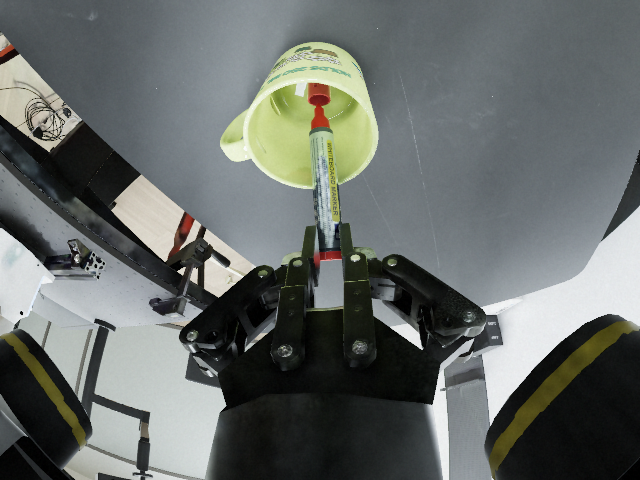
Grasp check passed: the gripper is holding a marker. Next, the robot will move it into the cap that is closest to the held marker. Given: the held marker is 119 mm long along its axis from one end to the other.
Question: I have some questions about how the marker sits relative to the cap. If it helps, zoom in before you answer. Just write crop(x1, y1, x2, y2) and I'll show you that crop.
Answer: crop(270, 60, 370, 160)
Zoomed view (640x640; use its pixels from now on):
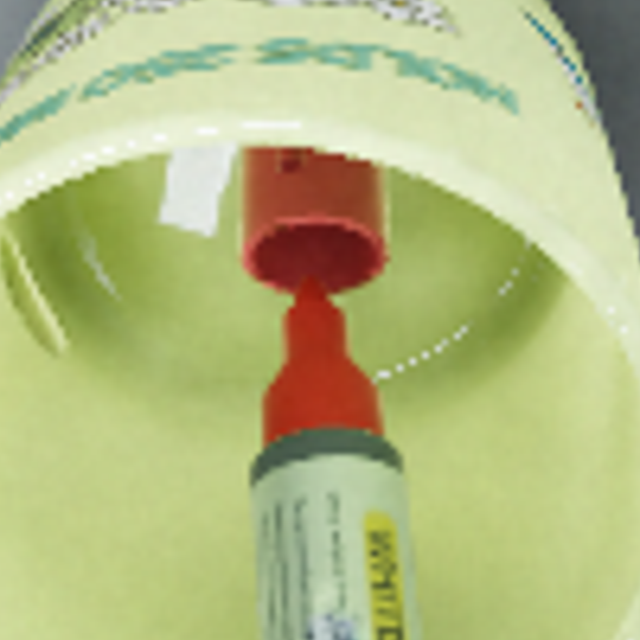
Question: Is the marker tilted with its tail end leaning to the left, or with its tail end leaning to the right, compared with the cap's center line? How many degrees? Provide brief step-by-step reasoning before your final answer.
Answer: Leading end at [309, 275]
30 mm back along its center line: [328, 488]
If it were straight, that would be at [314, 491]
The difference has a component of 14.5 px to the right
At about 8.8 px/mm, that's 14.5 / 8.8 = 1.6 mm
Its tail end leans asin(1.6 / 30) = 3° that way, so its leading end points to the left
Answer: right, 3°
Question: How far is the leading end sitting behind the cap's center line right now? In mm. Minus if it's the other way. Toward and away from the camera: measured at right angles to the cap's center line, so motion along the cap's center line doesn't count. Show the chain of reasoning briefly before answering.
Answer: Leading end at [309, 275], cap at [314, 258]
Gap along the axis ≈ 1.6 mm
Pushed straight in, it lands at [309, 265]
Its miss has a component of 6.9 px away from the viewer
Scale that way ≈ 4.47 px/mm
Offset = 6.9 / 4.47 = 1.5 mm
Answer: 1.5
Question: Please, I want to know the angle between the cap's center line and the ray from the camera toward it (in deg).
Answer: 56°
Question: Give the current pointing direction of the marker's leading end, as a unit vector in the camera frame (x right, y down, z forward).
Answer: [-0.07, -0.99, 0.10]
